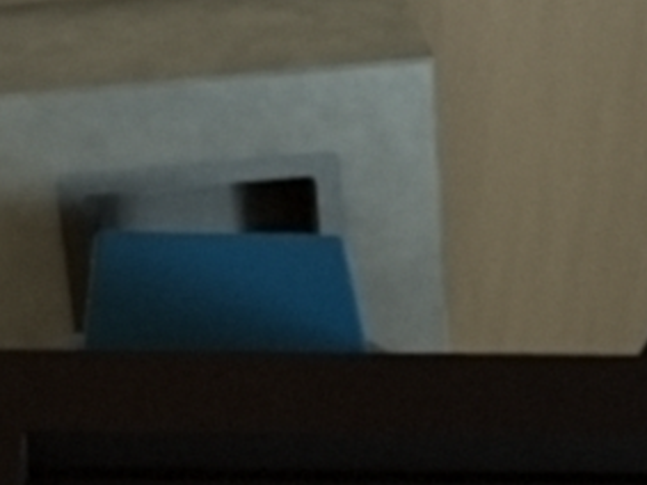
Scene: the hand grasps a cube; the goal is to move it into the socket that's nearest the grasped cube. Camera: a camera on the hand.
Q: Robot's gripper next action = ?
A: Twist the cube 7° counterclockwise, as seen from its rear end. Move the cube 9.2 mm farther from the camera. Then slide it straight in.
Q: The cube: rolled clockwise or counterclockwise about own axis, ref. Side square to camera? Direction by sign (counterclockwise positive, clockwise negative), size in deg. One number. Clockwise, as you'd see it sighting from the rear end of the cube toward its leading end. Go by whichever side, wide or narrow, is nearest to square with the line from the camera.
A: -4
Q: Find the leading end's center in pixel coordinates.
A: (216,336)
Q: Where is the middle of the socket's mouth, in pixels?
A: (208,288)
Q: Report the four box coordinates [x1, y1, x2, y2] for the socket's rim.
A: [81, 174, 331, 396]
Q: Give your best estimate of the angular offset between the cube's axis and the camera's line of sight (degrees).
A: 36°
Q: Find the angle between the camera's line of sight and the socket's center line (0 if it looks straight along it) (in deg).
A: 33°
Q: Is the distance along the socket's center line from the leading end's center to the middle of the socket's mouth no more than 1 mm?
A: No
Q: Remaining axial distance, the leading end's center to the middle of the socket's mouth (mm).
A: 24.4 mm
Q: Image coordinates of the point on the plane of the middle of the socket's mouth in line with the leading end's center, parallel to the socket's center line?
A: (211,230)
